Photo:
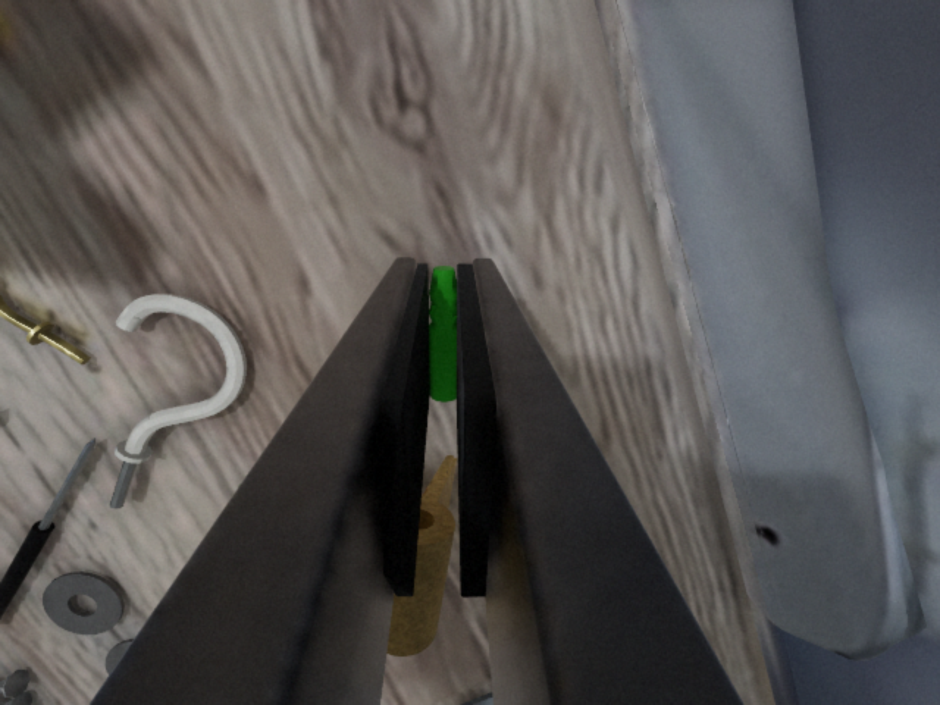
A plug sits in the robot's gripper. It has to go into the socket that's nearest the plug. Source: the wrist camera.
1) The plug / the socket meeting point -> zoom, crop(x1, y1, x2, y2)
crop(150, 240, 550, 640)
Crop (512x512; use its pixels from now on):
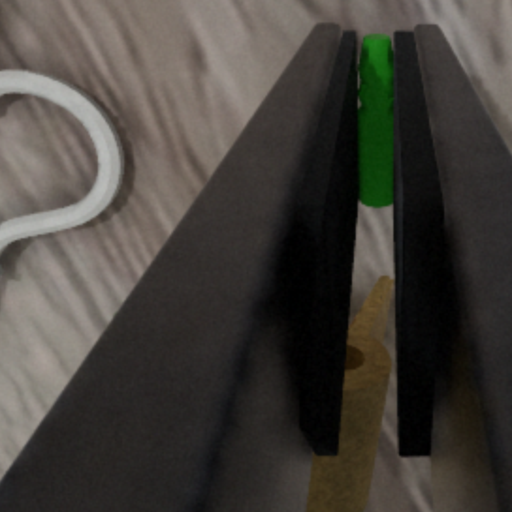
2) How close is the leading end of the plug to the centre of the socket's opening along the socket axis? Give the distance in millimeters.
32.0 mm
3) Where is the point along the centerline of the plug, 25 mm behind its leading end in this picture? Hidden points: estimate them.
(377, 56)
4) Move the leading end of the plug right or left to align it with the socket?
Left
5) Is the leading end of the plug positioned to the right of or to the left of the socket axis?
Right
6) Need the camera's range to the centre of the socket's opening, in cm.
11.1 cm
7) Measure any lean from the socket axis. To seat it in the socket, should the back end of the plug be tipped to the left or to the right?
right
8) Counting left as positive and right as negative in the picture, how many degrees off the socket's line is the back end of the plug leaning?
8°
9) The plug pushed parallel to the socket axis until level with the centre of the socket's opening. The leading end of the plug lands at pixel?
(352, 357)
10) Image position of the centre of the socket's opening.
(344, 357)
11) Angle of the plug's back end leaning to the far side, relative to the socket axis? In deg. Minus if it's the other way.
-10
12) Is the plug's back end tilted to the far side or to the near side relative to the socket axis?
Near side
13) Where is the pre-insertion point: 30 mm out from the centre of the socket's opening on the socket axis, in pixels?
(366, 207)
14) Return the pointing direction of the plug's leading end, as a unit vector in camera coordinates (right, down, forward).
[-0.02, 0.91, 0.41]
